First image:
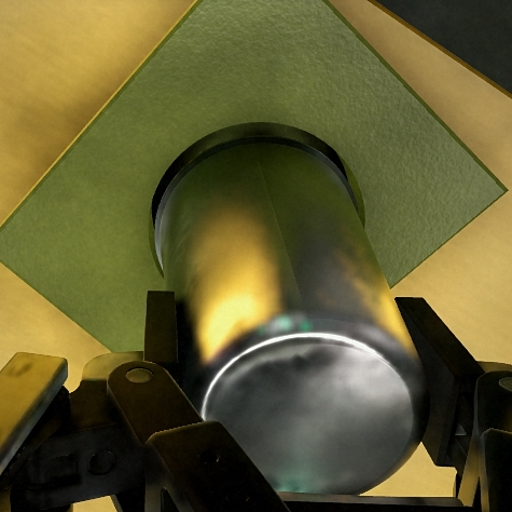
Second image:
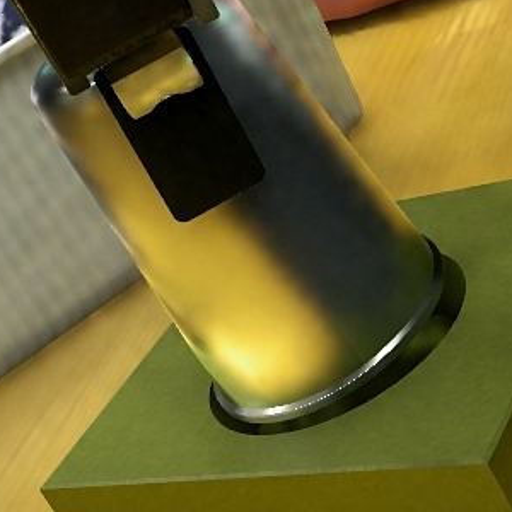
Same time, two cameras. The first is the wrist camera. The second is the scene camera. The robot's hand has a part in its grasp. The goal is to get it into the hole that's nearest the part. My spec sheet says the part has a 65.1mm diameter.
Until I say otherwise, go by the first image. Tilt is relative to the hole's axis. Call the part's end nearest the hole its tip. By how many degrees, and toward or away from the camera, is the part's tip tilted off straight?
5 degrees, toward the camera.
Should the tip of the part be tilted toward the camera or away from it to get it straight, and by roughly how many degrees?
Away from the camera, 5°
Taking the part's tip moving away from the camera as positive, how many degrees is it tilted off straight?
-5°
